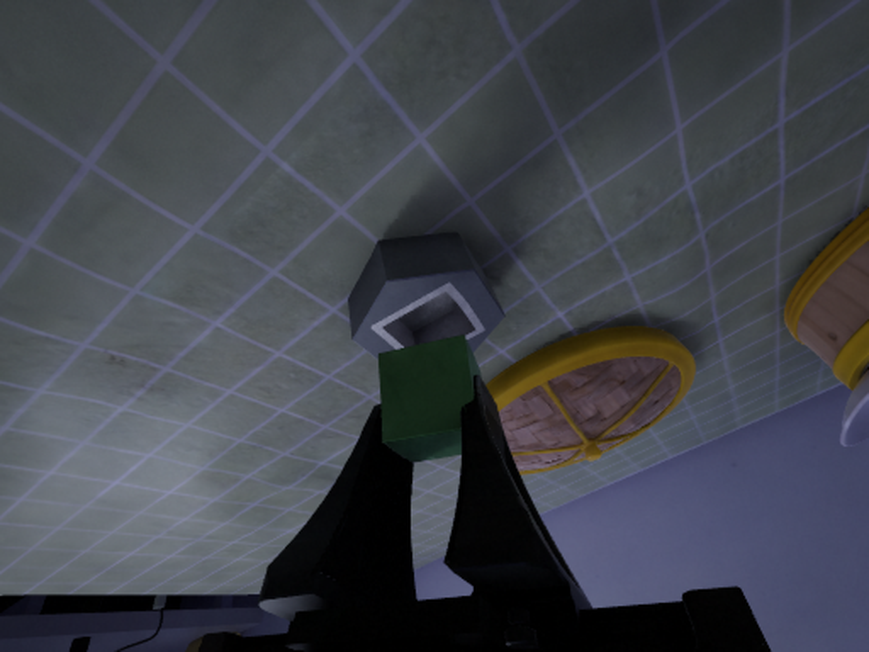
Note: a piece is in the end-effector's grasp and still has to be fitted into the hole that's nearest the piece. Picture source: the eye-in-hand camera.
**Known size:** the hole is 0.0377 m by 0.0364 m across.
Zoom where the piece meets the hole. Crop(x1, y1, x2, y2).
crop(180, 160, 530, 510)
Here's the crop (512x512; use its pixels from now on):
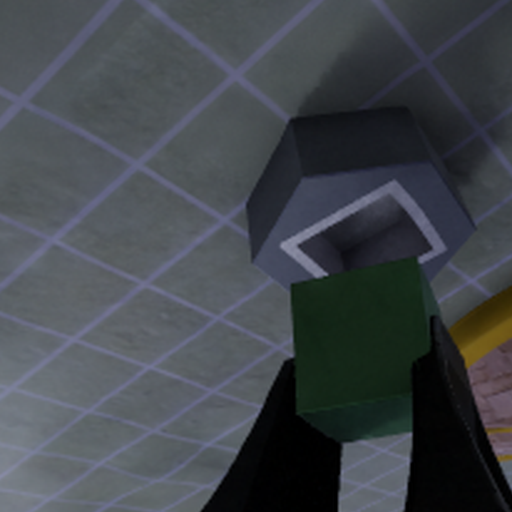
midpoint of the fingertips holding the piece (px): [382, 365]
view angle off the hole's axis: 48.5 deg
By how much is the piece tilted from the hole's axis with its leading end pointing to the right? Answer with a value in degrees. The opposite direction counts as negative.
8.8
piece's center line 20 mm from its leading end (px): [377, 362]
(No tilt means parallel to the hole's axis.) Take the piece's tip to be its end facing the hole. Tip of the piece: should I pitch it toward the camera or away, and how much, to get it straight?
Away, 9.1°
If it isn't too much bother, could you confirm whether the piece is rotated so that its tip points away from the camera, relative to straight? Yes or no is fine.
No
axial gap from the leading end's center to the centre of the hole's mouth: 35.8 mm
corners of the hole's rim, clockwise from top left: [295, 245], [390, 190], [435, 248], [349, 294]
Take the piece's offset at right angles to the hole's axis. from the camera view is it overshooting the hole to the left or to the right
to the left
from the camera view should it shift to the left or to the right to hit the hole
to the right
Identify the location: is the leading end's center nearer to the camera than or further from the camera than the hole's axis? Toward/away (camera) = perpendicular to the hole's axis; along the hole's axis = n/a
nearer
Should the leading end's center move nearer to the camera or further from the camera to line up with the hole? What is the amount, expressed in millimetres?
20.2 mm further
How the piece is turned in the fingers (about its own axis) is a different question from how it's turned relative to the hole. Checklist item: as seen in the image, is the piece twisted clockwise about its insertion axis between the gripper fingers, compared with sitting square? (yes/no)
Yes
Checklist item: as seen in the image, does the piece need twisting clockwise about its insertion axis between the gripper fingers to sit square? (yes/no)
No
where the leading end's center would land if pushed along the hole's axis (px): [346, 210]
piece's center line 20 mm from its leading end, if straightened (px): [386, 354]
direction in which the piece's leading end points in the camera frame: [-0.09, -0.84, 0.54]
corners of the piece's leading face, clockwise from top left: [289, 282], [417, 253], [441, 307], [332, 329]
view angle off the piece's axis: 62.7 deg
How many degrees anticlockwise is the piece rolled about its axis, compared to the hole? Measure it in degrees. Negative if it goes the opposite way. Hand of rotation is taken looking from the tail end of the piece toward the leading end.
-11.3
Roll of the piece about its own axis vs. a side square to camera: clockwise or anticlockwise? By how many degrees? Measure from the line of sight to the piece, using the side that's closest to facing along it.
14.0 deg anticlockwise
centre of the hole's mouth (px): [368, 247]
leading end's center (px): [370, 295]
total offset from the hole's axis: 20.6 mm
